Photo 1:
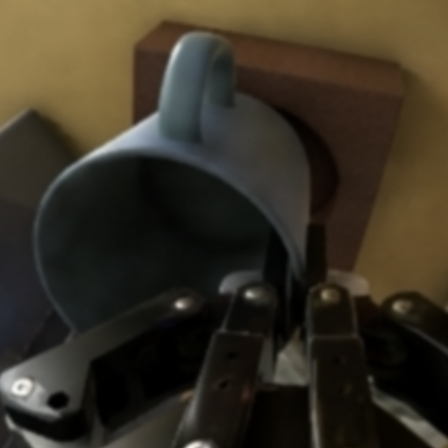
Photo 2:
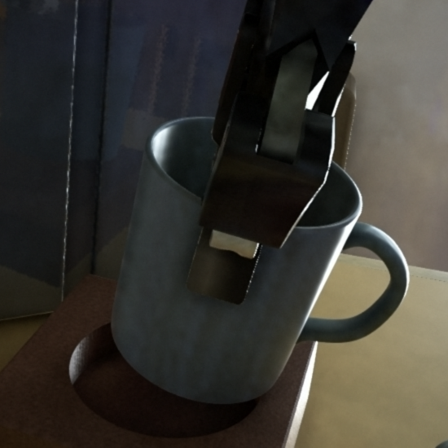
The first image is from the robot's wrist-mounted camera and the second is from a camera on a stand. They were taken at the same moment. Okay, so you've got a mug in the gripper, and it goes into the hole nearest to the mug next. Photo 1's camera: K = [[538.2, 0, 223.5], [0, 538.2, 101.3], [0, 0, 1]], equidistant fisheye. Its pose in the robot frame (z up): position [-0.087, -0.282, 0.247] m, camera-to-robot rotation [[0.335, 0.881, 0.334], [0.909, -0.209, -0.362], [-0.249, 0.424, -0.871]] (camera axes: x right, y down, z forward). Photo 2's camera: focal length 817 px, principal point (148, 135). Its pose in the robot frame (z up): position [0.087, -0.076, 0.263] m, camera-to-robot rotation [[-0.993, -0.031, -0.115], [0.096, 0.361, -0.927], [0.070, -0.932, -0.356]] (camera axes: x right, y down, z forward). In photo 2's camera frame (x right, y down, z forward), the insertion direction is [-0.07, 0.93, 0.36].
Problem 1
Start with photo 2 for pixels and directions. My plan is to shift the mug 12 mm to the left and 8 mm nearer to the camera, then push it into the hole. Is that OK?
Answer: No. Swing the mug's tail end 10 degrees to the left and 3 degrees further from the camera, pivoting on its leading end. Then make that move, and slide it straight in.
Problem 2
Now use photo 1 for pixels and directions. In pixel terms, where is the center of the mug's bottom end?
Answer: (222, 173)
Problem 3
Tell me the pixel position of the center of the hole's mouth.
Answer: (249, 181)
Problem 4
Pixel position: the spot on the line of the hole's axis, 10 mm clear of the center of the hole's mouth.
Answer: (244, 193)
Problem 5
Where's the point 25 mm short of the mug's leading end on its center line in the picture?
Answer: (209, 197)
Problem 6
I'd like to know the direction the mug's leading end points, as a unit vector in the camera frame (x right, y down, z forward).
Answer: [0.22, -0.26, 0.94]
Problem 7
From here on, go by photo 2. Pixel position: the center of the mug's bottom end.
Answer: (196, 339)
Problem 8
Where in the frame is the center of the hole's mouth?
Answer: (166, 369)
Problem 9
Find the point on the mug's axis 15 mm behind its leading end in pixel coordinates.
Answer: (205, 312)
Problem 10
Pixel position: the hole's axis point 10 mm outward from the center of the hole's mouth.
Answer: (168, 350)
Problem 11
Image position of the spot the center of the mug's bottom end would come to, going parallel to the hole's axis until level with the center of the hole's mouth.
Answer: (193, 361)
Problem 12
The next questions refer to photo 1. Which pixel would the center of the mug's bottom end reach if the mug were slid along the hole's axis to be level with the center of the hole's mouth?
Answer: (229, 160)
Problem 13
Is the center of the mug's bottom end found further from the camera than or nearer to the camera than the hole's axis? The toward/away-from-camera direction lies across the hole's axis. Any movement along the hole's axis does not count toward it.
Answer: nearer
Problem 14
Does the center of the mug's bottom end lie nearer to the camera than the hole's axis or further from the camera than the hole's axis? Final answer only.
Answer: nearer
